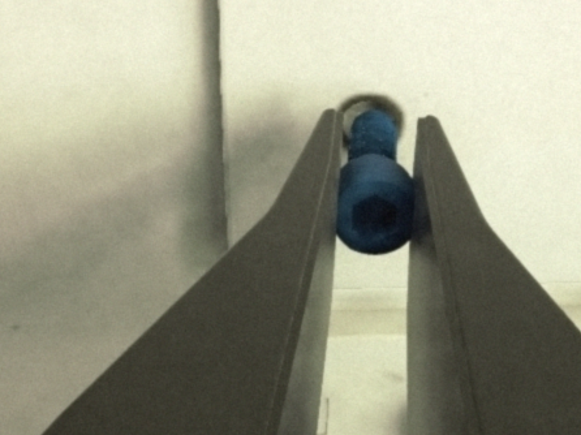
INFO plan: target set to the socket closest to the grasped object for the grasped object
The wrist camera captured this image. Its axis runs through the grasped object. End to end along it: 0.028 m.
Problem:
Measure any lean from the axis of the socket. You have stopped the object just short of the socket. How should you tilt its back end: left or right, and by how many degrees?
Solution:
Right, 3.8°
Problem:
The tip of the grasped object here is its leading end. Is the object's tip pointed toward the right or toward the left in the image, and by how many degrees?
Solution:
Toward the right, 3.8°
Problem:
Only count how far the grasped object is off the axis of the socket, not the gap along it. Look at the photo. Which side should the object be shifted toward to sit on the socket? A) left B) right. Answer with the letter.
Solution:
A
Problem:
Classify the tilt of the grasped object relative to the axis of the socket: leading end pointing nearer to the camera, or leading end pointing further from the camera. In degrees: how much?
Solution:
further, 10.7°
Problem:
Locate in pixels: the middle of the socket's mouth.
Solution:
(368,124)
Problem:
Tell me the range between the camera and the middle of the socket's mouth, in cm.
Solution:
15.8 cm
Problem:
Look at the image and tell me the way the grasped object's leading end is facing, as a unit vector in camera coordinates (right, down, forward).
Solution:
[-0.02, -0.46, 0.89]
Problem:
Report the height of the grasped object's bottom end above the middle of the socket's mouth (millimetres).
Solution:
2 mm
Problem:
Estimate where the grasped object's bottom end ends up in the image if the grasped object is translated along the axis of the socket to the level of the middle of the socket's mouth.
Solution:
(372,126)
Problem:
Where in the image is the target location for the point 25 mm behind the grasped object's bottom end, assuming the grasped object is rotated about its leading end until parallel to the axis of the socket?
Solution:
(389,233)
